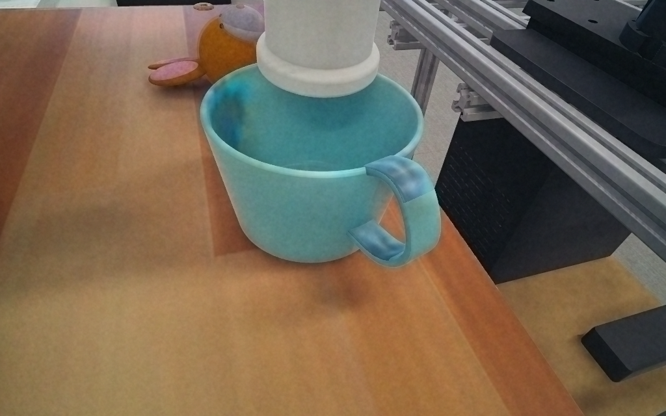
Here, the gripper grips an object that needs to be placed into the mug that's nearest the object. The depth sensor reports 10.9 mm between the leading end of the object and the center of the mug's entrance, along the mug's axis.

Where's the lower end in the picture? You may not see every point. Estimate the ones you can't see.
[317, 65]

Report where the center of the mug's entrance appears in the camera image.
[314, 104]

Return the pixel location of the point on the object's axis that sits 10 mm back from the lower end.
[320, 24]

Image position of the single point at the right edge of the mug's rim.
[416, 111]

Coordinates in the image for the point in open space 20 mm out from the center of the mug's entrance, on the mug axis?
[318, 26]

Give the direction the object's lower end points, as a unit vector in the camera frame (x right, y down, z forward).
[-0.09, 0.65, 0.75]

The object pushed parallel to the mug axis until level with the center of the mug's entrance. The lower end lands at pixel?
[315, 104]

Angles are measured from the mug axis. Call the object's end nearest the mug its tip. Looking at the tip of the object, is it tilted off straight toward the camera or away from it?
Away

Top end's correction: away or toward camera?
away

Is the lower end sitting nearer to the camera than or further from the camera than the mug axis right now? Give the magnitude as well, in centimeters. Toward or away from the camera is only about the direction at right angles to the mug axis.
0.00 cm

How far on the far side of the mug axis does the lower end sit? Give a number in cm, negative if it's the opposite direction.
0.00

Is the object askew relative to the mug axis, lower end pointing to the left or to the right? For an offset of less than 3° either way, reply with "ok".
ok
